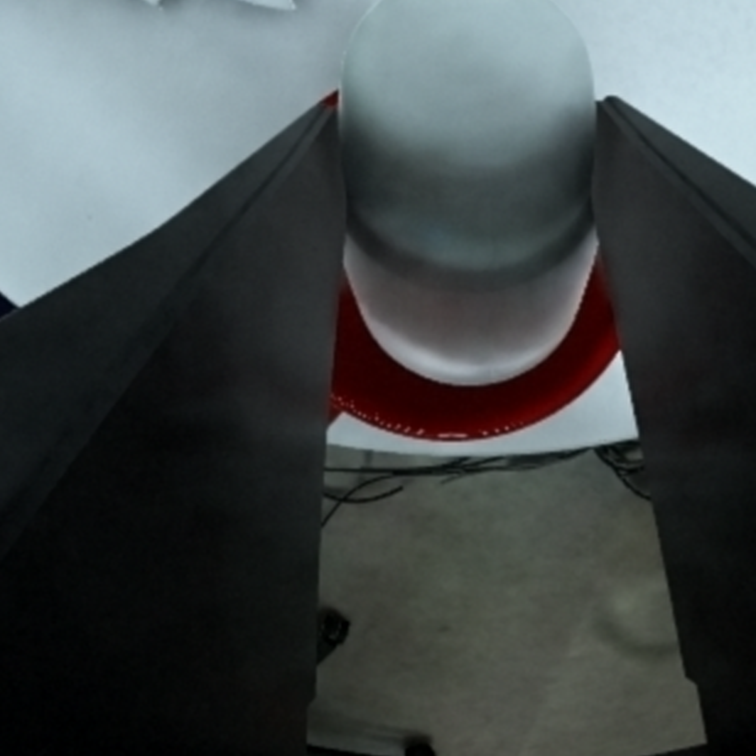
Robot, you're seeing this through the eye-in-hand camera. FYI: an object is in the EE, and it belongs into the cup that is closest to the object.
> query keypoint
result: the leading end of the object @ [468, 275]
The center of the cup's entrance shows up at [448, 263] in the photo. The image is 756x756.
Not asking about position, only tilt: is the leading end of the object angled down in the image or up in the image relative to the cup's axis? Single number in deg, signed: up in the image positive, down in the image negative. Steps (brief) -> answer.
Leading end at [468, 275]
50 mm back along its center line: [469, 184]
If it were straight, that would be at [475, 364]
The difference has a component of 170.5 px up in the image
At about 7.34 px/mm, that's 170.5 / 7.34 = 23.2 mm
Its rear end leans asin(23.2 / 50) = 28° that way, so its leading end points down in the image
=> -28
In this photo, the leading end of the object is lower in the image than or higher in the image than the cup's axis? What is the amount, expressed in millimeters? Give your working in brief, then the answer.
Leading end at [468, 275], cup at [448, 263]
Gap along the axis ≈ 16.0 mm
Pushed straight in, it lands at [467, 258]
Its miss has a component of 5.6 px up in the image
Scale that way ≈ 4.28 px/mm
Offset = 5.6 / 4.28 = 1.3 mm
=> 1.3 mm higher
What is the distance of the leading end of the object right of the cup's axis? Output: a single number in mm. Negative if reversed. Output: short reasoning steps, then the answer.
Leading end at [468, 275], cup at [448, 263]
Gap along the axis ≈ 16.0 mm
Pushed straight in, it lands at [467, 258]
Its miss has a component of 19.2 px right
Scale that way ≈ 4.52 px/mm
Offset = 19.2 / 4.52 = 4.2 mm
=> 4.2
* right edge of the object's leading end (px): [581, 272]
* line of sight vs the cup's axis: 13°
